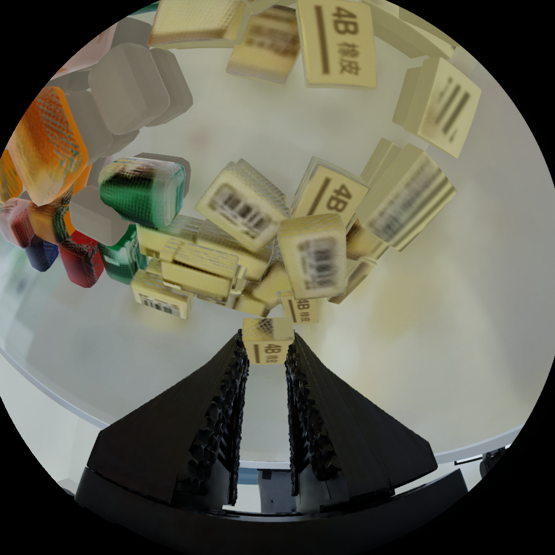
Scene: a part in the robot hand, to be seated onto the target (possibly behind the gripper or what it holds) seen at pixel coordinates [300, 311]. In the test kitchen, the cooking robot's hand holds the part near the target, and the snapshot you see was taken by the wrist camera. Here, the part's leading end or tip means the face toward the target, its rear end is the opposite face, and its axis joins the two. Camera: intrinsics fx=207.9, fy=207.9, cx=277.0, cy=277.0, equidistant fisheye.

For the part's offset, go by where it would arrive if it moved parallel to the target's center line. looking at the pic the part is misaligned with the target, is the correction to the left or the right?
to the right
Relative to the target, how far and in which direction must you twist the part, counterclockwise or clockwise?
Twist it 14° counterclockwise.
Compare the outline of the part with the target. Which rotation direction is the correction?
Counterclockwise
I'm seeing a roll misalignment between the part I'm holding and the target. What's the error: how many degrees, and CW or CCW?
14° CW
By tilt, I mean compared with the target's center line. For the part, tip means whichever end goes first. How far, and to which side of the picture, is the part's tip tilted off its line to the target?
6° to the left
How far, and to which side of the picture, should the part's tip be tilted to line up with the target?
6° to the right
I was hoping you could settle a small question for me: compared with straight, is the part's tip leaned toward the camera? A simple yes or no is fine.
Yes
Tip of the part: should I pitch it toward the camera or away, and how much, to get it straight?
Away, 2°
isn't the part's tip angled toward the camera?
yes
